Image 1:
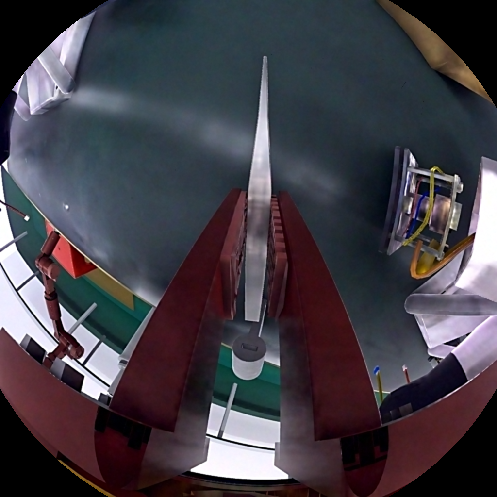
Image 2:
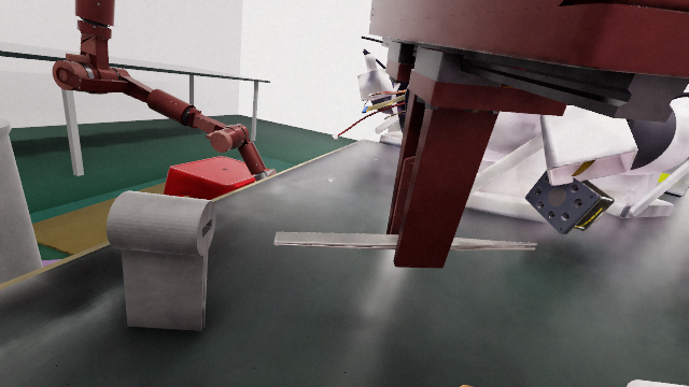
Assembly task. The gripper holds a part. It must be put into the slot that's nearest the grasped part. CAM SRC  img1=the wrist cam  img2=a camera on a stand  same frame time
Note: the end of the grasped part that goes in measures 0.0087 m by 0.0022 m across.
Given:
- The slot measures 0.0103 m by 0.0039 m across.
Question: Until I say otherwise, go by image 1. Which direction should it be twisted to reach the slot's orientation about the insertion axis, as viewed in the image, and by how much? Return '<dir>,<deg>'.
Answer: clockwise,8
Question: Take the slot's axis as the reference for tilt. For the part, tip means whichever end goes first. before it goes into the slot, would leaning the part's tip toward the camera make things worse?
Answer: no
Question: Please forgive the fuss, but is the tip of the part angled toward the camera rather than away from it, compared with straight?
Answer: No
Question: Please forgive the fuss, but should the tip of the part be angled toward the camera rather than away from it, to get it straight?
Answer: Yes
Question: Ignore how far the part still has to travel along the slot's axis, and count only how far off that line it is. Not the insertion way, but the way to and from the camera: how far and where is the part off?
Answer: 2 mm too far from the camera
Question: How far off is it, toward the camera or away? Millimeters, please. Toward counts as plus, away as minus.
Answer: -2 mm
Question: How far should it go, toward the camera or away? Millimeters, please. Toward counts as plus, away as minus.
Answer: +2 mm
